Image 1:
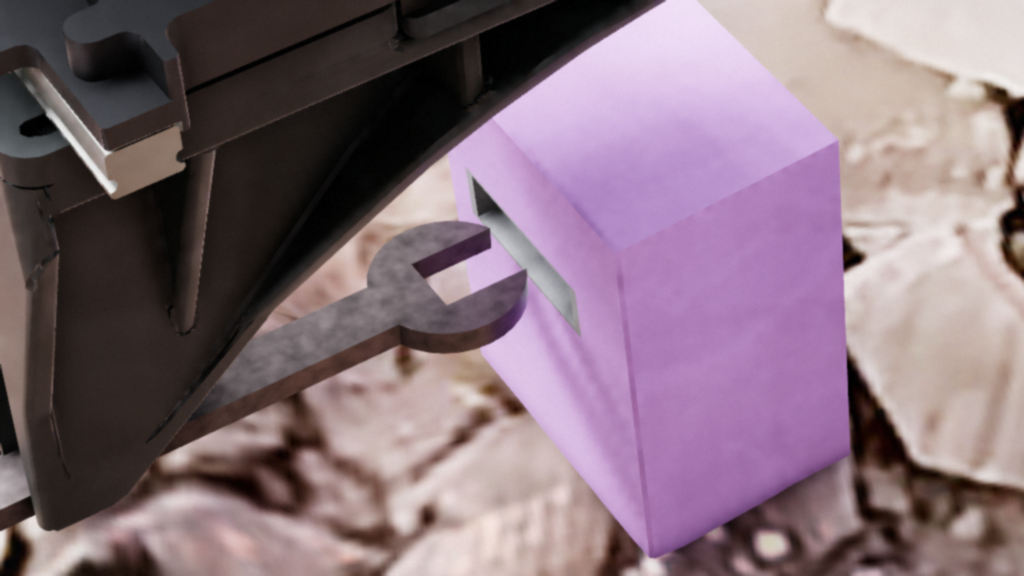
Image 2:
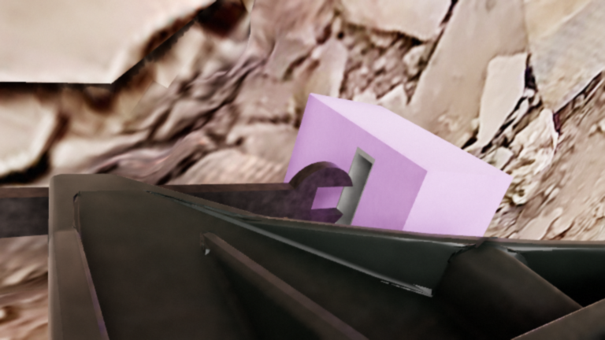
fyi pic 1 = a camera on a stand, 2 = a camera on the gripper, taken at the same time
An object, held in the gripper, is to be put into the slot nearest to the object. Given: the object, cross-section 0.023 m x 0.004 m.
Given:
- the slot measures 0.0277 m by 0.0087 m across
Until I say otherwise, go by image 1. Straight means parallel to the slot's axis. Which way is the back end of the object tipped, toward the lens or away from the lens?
Toward the lens
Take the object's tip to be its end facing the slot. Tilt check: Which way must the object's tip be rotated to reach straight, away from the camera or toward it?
The tip must be rotated 4° toward the camera.
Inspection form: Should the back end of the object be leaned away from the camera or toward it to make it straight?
The back end should be leaned 4° away from the camera.
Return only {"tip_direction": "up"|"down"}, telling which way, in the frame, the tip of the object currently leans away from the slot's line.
{"tip_direction": "down"}
